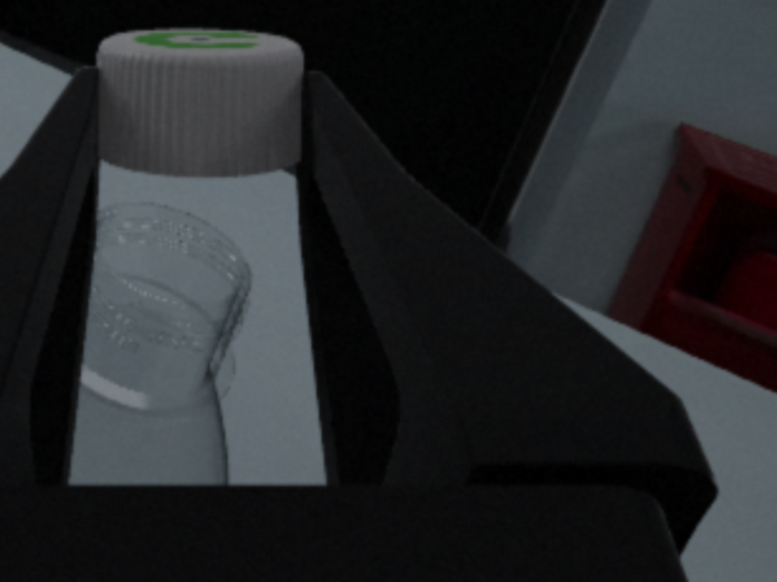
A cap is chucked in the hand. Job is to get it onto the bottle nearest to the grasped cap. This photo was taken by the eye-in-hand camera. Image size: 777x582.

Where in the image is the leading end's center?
(198, 151)
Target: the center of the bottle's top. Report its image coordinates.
(169, 250)
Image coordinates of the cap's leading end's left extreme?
(96, 147)
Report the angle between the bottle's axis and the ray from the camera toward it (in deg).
59.4
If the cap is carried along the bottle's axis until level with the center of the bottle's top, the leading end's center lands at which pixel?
(163, 248)
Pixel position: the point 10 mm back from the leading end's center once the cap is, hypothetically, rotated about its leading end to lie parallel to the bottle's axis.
(219, 93)
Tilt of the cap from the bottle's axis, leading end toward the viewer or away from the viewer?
Toward
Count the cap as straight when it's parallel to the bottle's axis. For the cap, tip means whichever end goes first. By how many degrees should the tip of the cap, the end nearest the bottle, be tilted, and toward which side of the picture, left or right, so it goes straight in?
18.4° to the left
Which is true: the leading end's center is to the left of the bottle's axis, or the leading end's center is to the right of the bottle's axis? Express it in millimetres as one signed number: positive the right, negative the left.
-1.0
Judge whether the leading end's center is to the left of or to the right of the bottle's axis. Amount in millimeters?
1.0 mm left
